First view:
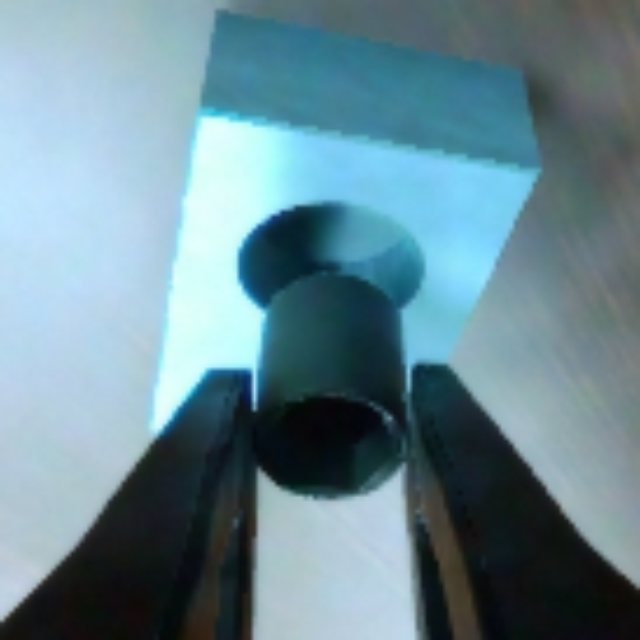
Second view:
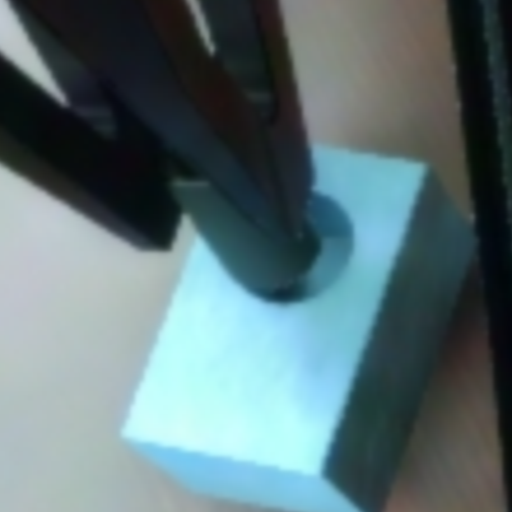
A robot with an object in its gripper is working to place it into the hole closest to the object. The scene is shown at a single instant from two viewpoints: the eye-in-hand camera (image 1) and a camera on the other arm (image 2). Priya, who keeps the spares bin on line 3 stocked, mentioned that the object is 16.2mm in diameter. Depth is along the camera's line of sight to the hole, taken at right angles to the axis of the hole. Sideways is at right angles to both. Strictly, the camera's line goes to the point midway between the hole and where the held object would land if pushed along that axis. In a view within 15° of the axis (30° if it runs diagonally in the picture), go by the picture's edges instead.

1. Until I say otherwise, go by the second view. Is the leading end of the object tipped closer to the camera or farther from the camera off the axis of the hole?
Closer

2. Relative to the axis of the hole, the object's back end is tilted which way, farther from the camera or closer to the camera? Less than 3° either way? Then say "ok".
Farther

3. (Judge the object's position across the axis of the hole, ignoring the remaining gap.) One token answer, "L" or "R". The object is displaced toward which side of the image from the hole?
L

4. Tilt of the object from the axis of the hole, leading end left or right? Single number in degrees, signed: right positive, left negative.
-8

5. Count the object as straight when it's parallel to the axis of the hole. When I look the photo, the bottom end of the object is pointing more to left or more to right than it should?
left

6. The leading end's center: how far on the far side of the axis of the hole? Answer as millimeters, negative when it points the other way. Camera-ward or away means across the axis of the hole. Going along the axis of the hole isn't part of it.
-4.0

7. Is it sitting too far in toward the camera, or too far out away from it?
Too far in toward the camera

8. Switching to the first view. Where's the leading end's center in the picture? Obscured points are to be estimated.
x=333, y=327

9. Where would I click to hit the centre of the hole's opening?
x=330, y=271

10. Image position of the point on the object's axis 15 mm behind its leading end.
x=331, y=418

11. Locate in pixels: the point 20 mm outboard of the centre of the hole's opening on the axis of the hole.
x=327, y=418

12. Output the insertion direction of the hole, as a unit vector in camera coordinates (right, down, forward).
[0.01, -0.71, 0.71]

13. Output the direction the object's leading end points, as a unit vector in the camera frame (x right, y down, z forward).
[0.00, -0.54, 0.84]

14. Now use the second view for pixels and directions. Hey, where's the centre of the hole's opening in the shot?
x=292, y=246

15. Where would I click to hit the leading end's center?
x=275, y=256

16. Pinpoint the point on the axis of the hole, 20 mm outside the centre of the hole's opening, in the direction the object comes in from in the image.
x=215, y=155

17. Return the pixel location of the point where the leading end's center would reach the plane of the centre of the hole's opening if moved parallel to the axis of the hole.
x=290, y=273

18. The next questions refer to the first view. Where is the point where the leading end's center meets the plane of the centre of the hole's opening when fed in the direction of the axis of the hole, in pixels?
x=333, y=300
